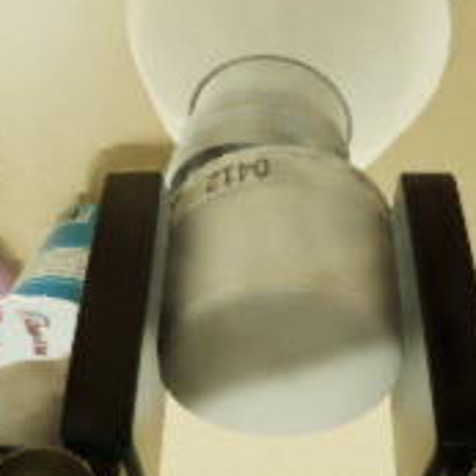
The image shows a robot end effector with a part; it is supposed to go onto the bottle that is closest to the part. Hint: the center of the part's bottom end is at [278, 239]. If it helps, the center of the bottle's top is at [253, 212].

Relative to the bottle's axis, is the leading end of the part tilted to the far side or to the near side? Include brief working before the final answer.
Leading end at [278, 239]
20 mm back along its center line: [280, 352]
If it were straight, that would be at [260, 355]
The difference has a component of 6.0 px to the near side
At about 4.9 px/mm, that's 6.0 / 4.9 = 1.2 mm
Its rear end leans asin(1.2 / 20) = 3° that way, so its leading end points to the far side
=> far side
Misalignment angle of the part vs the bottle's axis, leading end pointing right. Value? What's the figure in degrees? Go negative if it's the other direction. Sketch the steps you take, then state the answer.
Leading end at [278, 239]
20 mm back along its center line: [280, 352]
If it were straight, that would be at [260, 355]
The difference has a component of 18.4 px right
At about 8.29 px/mm, that's 18.4 / 8.29 = 2.2 mm
Its rear end leans asin(2.2 / 20) = 6° that way, so its leading end points left
=> -6
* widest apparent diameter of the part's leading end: 232 px
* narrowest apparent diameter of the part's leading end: 173 px
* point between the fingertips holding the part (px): [280, 219]
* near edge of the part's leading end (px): [295, 144]
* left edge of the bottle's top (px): [165, 198]
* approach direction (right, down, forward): [0.20, -0.71, 0.68]
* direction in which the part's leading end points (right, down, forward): [0.09, -0.68, 0.73]
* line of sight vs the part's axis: 42°
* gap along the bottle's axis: 3.4 mm
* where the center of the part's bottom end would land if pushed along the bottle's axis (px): [281, 223]
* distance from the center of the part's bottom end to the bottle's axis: 4.3 mm
